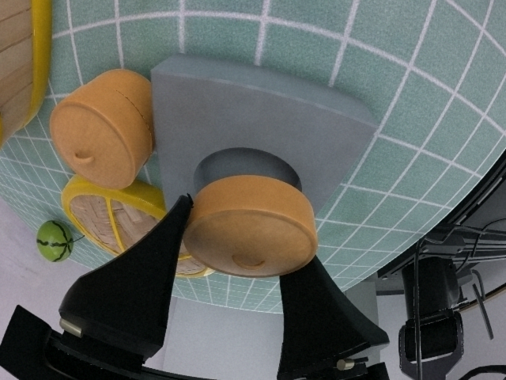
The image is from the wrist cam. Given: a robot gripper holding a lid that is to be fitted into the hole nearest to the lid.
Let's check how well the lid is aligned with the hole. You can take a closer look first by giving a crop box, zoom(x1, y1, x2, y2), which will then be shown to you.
zoom(140, 40, 380, 280)
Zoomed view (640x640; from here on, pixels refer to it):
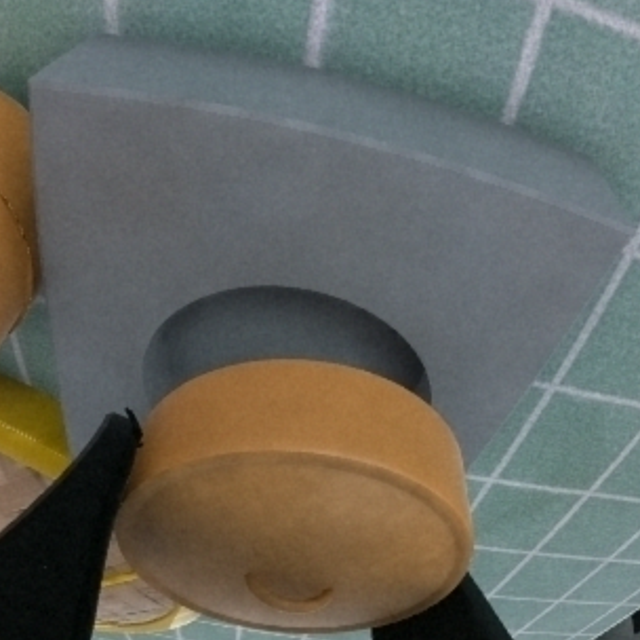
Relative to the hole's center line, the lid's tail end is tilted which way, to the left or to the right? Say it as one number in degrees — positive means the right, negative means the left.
2
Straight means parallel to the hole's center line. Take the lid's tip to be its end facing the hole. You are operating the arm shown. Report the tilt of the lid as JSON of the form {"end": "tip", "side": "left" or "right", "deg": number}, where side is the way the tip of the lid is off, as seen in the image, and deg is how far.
{"end": "tip", "side": "left", "deg": 2}
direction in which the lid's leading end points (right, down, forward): [0.06, -0.70, 0.71]
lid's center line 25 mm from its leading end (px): (288, 604)
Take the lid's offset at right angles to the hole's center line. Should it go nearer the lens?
No
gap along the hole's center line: 21.5 mm
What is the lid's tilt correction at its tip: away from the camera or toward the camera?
The tip needs 4° toward the camera.
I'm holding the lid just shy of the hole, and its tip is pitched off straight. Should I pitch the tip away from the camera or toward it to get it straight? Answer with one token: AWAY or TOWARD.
TOWARD
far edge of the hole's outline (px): (274, 481)
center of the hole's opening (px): (283, 403)
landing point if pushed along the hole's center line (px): (309, 397)
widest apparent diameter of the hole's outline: 291 px
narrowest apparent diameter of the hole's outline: 194 px
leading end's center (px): (297, 483)
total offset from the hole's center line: 5.9 mm
